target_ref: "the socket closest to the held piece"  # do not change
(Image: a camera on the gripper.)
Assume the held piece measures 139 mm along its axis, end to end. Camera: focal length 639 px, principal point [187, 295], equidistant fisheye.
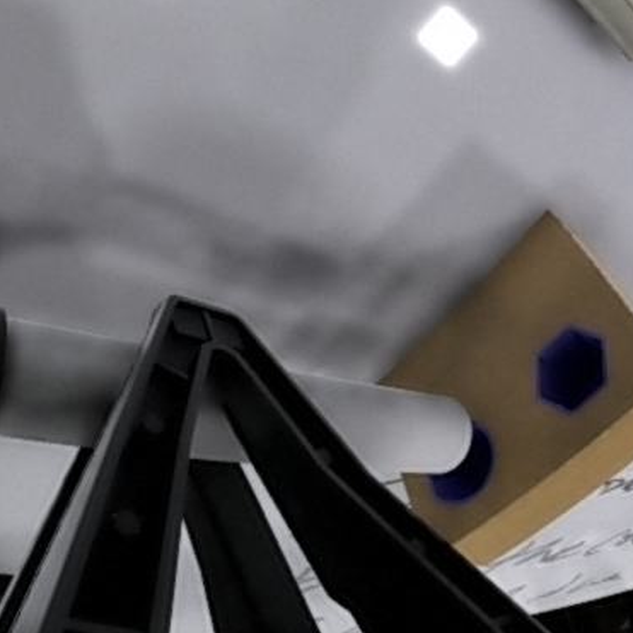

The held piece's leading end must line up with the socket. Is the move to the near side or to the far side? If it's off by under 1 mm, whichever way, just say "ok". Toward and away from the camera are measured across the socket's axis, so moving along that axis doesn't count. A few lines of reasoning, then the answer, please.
Leading end at [444, 435], socket at [459, 463]
Gap along the axis ≈ 12.6 mm
Pushed straight in, it lands at [477, 445]
Its miss has a component of 11.8 px to the near side
Scale that way ≈ 3.23 px/mm
Offset = 11.8 / 3.23 = 3.7 mm
Answer: Far side
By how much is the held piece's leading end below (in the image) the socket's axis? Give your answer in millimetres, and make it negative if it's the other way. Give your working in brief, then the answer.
Leading end at [444, 435], socket at [459, 463]
Gap along the axis ≈ 12.6 mm
Pushed straight in, it lands at [477, 445]
Its miss has a component of 22.3 px toward the top of the picture
Scale that way ≈ 4.24 px/mm
Offset = 22.3 / 4.24 = 5.3 mm
Answer: -5.3
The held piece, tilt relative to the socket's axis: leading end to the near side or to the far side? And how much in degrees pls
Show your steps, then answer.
If it were straight, the held piece would be seen about 40° from end-on
It's seen about 38° from end-on
Its rear end leans 40 - 38 = 2° to the near side, so its leading end points to the far side
Answer: Far side, 2 deg
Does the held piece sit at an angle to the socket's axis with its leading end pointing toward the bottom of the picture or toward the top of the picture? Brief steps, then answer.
Leading end at [444, 435]
50 mm back along its center line: [264, 415]
If it were straight, that would be at [266, 379]
The difference has a component of 35.6 px toward the bottom of the picture
At about 5.74 px/mm, that's 35.6 / 5.74 = 6.2 mm
Its rear end leans asin(6.2 / 50) = 7° that way, so its leading end points toward the top of the picture
Answer: Up
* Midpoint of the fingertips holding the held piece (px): [167, 360]
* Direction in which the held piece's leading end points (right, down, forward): [0.87, 0.20, 0.45]
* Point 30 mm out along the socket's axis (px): [373, 440]
